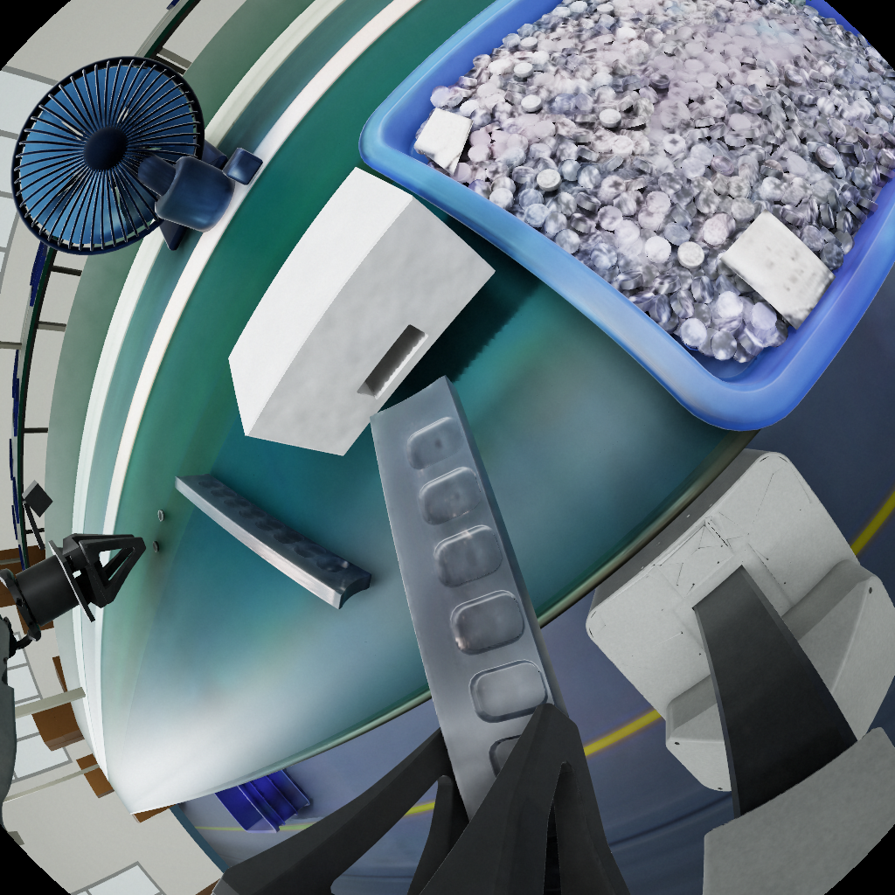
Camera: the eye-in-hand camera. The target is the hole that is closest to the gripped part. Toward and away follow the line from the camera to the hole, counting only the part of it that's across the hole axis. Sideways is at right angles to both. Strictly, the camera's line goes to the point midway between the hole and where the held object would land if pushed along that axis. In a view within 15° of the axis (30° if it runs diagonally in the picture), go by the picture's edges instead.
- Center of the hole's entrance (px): [392, 363]
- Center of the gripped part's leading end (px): [412, 402]
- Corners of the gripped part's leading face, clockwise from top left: [368, 416], [445, 373], [456, 388], [382, 427]
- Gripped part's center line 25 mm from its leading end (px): [427, 457]
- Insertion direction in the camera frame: [-0.49, -0.70, 0.52]
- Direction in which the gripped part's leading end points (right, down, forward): [-0.25, -0.81, 0.53]
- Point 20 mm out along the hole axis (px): [414, 394]
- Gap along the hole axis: 21 mm
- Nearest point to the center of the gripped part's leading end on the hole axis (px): [415, 396]
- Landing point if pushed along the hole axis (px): [389, 369]
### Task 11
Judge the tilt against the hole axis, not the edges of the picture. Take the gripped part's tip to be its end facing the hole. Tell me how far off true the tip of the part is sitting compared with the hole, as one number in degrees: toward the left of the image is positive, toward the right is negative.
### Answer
-15.1°
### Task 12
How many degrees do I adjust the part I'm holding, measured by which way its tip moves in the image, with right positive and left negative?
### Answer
-15.1°
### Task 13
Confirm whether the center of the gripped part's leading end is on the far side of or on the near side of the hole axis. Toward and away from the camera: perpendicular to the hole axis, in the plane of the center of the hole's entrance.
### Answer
Far side
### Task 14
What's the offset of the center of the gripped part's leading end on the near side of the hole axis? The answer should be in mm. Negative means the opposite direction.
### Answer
-2
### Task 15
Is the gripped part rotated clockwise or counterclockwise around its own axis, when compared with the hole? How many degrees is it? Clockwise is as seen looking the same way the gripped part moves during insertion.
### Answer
15.3° clockwise
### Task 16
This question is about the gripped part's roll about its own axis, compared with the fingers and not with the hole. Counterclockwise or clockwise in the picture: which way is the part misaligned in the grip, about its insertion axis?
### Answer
clockwise
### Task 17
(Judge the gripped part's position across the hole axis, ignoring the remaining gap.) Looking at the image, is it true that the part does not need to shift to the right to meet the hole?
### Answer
No
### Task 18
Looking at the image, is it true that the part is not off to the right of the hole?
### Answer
Yes
